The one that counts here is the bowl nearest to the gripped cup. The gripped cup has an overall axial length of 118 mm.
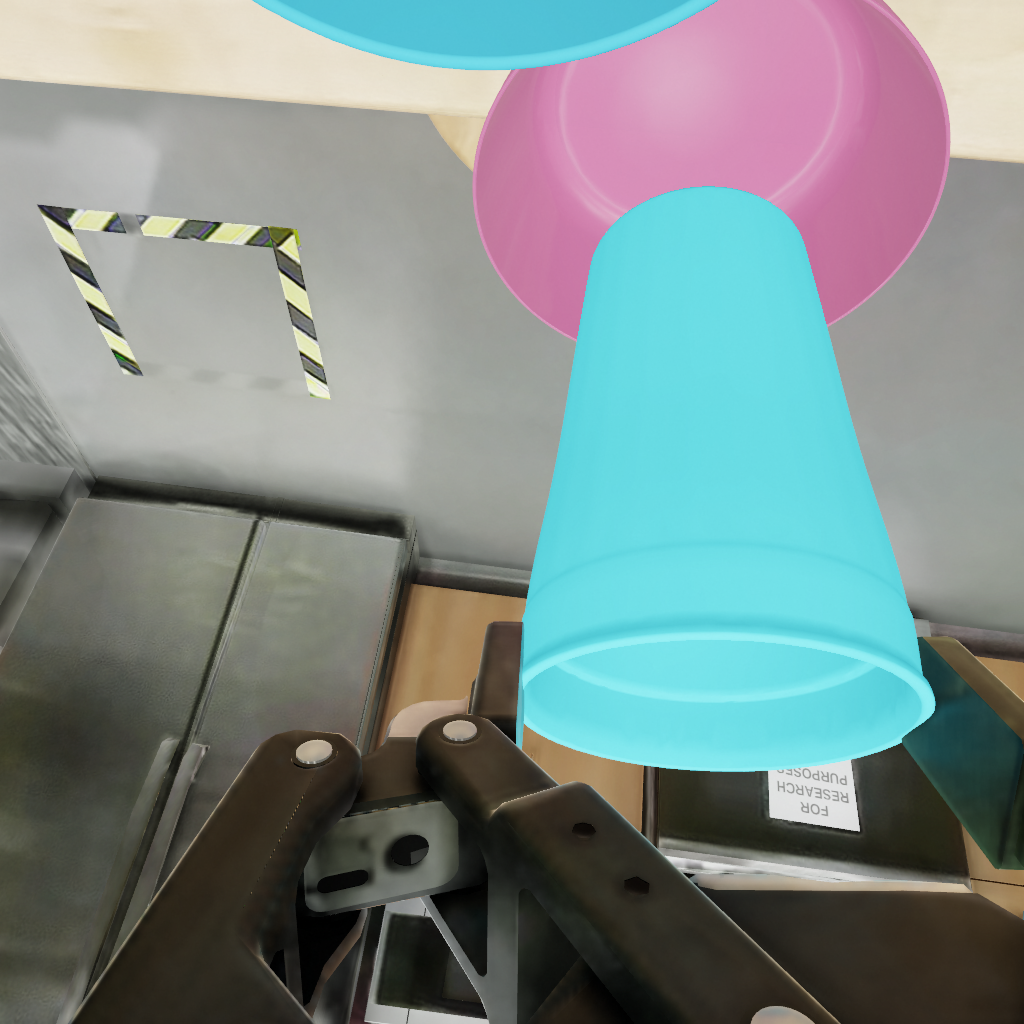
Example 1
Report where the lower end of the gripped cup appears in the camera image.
(695, 269)

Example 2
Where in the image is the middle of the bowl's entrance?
(697, 207)

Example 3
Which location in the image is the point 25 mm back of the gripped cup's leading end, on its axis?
(697, 342)

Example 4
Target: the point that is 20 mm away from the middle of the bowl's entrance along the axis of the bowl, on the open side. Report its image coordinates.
(699, 257)

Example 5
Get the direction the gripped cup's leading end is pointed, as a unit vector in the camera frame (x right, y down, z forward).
[0.09, -0.85, 0.52]

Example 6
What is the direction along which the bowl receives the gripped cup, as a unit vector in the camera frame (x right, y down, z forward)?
[0.11, -0.83, 0.55]

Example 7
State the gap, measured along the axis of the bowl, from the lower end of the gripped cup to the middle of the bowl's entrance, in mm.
18

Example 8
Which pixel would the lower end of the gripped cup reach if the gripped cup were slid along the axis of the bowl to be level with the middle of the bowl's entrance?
(694, 224)

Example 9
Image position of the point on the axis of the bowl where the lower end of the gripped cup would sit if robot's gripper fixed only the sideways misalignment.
(699, 252)

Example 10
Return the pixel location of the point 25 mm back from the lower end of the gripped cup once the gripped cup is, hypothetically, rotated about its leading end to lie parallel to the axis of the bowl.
(696, 339)

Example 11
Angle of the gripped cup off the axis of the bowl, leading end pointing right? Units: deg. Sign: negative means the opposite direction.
0

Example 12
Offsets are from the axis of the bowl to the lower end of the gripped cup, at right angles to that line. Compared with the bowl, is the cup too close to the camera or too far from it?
Too far

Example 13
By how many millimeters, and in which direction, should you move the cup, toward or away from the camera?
5 mm toward the camera

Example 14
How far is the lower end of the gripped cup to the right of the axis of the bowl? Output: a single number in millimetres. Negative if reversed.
-1

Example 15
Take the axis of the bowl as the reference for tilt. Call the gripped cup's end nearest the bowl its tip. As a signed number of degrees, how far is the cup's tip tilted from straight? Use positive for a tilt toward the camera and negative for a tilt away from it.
+2°

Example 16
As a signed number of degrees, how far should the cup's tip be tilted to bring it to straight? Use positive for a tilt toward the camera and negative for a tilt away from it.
-2°

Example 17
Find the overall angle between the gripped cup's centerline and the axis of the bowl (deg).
2
